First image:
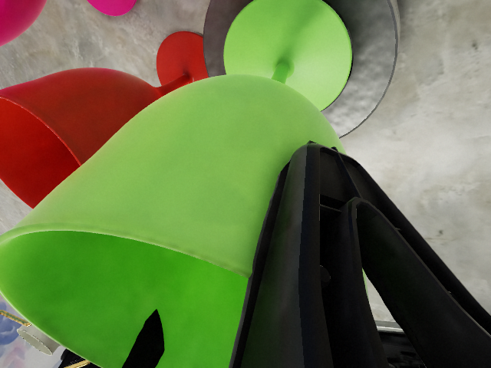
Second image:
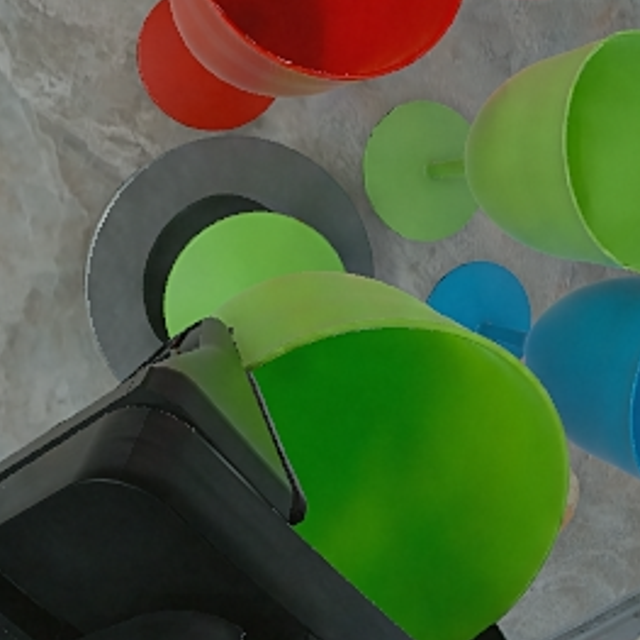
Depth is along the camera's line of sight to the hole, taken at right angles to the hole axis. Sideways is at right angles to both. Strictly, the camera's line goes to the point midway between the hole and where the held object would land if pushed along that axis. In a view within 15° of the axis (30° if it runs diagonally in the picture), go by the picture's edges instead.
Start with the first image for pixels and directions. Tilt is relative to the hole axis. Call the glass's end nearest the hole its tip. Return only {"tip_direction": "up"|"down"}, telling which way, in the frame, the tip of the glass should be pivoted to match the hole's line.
{"tip_direction": "down"}
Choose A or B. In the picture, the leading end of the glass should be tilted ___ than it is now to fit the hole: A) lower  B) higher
A
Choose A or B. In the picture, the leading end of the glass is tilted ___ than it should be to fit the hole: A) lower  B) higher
B
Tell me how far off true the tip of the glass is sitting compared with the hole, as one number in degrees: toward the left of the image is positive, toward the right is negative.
9°
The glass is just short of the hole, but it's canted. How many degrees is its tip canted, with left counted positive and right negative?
+9°
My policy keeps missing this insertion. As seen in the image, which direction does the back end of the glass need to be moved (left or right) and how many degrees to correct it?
Left, 9 degrees
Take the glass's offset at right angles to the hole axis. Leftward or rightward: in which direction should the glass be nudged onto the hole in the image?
Leftward
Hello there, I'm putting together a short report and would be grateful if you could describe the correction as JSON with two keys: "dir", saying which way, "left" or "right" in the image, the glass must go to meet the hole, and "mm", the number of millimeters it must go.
{"dir": "left", "mm": 3.8}
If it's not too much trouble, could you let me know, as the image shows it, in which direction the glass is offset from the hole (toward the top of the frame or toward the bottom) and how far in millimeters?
Toward the top of the frame, 4.9 mm
